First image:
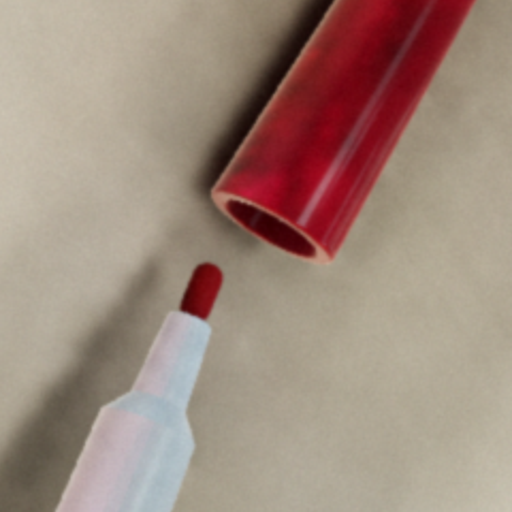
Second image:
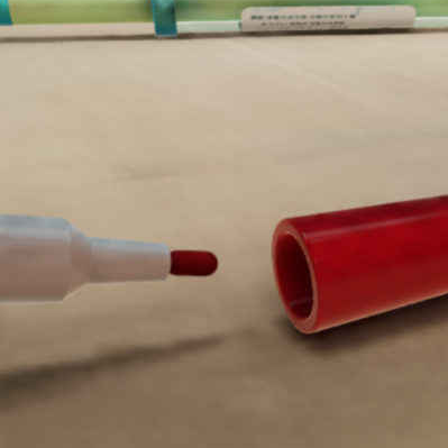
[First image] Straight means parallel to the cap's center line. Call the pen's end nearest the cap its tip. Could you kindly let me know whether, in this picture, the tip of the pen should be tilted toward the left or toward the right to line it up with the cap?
The tip should be tilted toward the right.

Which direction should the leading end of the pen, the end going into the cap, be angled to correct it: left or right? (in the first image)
right

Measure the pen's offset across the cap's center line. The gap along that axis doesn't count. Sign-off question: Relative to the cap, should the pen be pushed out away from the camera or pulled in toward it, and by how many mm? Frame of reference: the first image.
Out away from the camera, 6.2 mm

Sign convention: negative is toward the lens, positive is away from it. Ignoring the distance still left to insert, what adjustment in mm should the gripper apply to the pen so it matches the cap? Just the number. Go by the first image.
6.2

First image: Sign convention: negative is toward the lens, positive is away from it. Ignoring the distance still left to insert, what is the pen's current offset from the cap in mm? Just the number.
-6.2

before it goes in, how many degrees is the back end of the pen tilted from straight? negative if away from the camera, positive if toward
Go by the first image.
+9.8°

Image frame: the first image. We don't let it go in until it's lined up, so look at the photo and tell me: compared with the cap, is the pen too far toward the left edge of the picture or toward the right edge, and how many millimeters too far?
Toward the left edge, 3.6 mm

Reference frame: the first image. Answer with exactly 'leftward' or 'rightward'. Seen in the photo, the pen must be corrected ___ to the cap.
rightward

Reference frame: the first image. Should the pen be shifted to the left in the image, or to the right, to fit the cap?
It should be shifted to the right.
